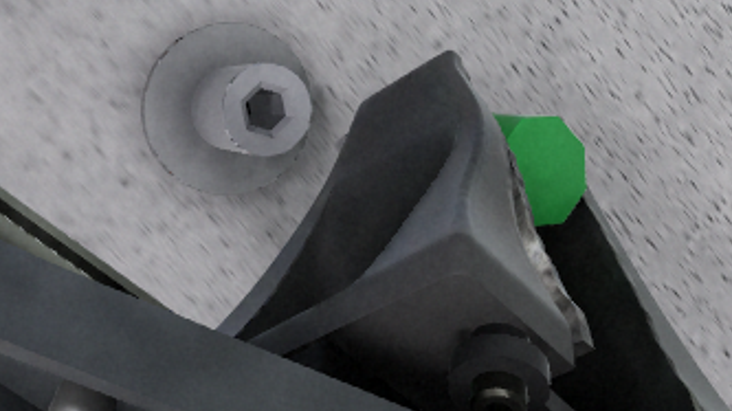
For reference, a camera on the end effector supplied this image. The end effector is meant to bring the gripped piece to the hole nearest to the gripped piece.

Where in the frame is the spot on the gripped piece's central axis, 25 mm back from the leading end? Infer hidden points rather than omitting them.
[395, 152]

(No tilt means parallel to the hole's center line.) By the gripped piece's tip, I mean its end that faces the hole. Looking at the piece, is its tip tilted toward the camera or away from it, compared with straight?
toward

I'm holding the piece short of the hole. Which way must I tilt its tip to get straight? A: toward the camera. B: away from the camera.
B

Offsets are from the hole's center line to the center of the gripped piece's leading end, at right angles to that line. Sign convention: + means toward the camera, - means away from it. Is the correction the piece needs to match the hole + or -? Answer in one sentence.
The correction is +.

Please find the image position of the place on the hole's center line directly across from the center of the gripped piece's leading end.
[302, 111]

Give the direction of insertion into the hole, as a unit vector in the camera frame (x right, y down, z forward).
[-0.38, 0.12, 0.92]

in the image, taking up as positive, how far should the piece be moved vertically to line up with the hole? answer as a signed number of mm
+6 mm

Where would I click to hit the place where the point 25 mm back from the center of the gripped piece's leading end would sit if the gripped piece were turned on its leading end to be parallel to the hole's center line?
[387, 152]

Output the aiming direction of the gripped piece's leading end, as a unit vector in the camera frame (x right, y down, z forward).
[-0.45, 0.11, 0.89]

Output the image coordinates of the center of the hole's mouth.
[267, 109]

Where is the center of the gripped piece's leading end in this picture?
[341, 145]

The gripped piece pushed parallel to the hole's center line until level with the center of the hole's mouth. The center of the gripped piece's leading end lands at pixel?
[302, 140]

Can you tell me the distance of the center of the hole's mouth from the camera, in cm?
23.5 cm
